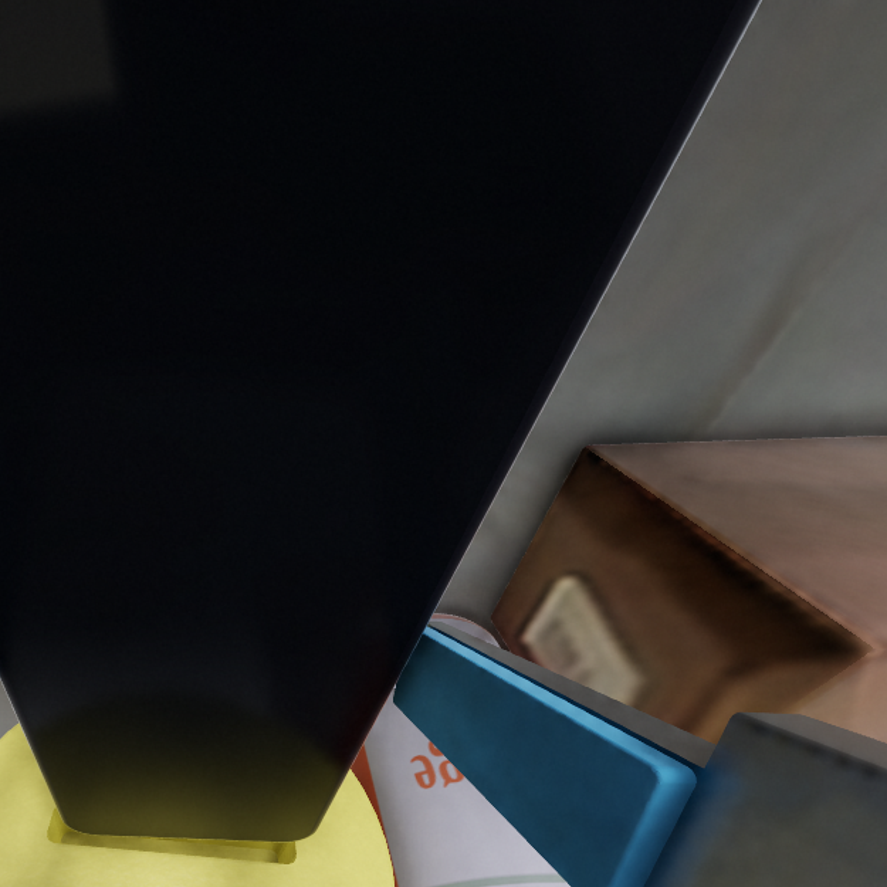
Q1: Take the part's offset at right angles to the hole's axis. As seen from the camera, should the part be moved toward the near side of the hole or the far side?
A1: near
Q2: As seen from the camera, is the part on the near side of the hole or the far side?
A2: far
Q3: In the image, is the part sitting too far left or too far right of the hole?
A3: Right
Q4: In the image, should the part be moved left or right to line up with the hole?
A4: Left
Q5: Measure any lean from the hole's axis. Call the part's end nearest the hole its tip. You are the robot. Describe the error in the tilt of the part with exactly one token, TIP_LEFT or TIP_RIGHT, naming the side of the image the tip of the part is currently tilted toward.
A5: TIP_RIGHT
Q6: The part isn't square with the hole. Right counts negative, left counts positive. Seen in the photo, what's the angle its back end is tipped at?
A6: 4°
